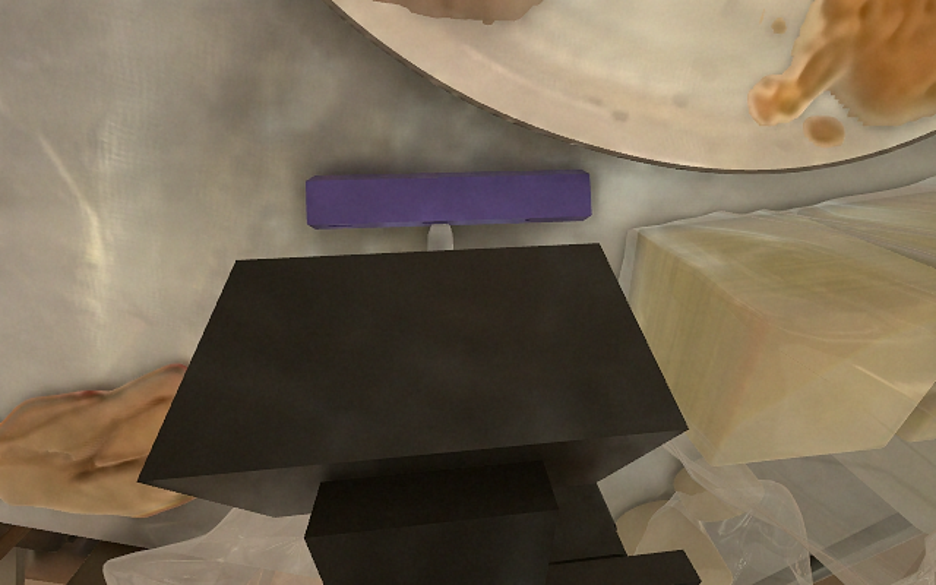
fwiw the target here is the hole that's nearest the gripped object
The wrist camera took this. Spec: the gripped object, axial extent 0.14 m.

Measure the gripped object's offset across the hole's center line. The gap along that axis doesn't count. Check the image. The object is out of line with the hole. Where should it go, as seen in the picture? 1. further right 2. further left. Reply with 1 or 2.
2

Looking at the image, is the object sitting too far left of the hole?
No

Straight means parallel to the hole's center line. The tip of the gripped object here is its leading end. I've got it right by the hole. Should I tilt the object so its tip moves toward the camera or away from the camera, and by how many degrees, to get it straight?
Tip away from the camera, 15°

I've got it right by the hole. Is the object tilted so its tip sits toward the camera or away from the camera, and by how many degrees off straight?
Tip toward the camera, 15°

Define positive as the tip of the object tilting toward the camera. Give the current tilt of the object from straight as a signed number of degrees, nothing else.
15
